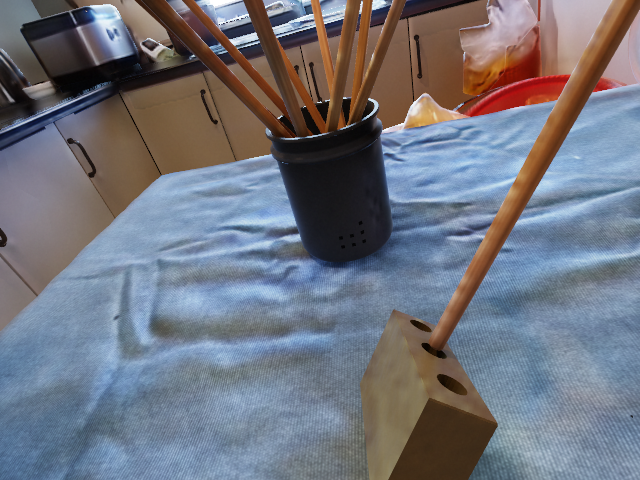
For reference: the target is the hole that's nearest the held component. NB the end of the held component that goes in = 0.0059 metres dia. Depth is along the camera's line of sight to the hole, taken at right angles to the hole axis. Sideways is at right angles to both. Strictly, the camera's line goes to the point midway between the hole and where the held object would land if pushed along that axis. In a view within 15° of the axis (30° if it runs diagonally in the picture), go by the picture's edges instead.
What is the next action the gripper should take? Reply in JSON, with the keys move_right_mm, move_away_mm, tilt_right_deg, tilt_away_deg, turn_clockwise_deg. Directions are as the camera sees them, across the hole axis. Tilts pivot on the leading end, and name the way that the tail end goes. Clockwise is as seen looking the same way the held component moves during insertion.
{"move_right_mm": 0.4, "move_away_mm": -1.0, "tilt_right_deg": -3, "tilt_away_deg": 4, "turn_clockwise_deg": 0}
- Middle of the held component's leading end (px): [434, 347]
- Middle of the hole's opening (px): [433, 350]
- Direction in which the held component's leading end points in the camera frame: [-0.36, 0.89, 0.28]
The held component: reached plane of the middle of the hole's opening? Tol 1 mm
Yes
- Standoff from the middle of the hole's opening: 1 mm
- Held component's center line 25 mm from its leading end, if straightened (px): [464, 286]
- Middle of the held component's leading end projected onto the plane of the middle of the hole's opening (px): [433, 349]
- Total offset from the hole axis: 1 mm
